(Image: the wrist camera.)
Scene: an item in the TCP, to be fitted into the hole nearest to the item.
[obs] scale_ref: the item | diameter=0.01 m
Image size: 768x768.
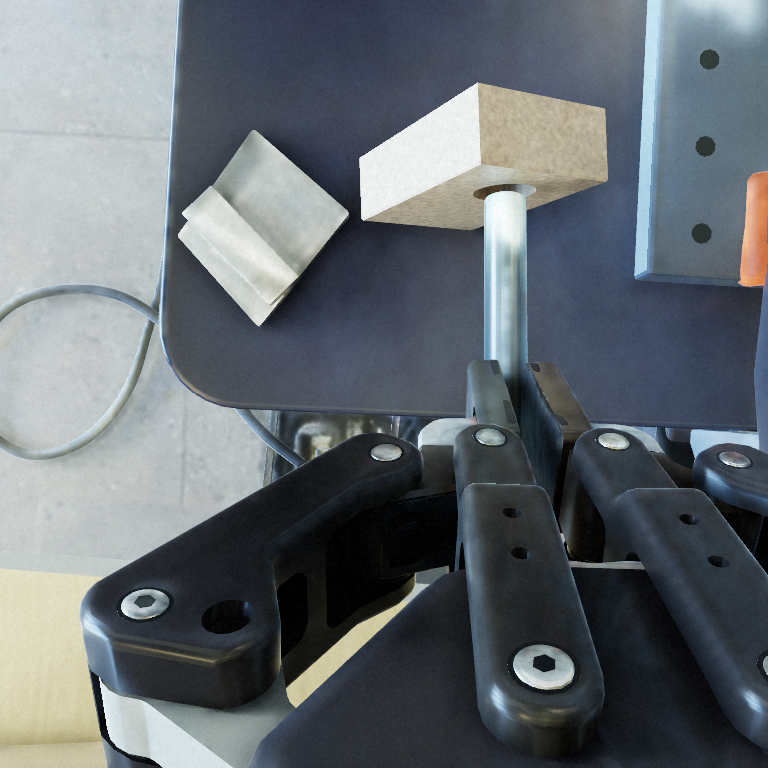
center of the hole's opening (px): (504, 192)
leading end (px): (505, 199)
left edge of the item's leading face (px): (484, 200)
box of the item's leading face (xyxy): [484, 190, 525, 207]
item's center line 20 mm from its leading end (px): (505, 277)
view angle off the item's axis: 66°
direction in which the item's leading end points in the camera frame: [0.03, -0.98, 0.19]
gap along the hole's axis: 3.0 mm
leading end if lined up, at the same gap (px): (504, 204)
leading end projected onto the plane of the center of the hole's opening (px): (504, 186)
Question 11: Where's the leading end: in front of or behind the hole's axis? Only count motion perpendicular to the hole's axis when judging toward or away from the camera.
in front
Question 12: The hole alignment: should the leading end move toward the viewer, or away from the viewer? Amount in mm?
away, 5.3 mm
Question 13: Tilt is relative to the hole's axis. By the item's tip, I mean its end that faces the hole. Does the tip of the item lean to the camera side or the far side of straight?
It leans to the far side, by 10°.
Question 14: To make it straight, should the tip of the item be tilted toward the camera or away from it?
The tip should be tilted 10° toward the camera.
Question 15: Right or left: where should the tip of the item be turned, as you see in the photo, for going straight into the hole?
left
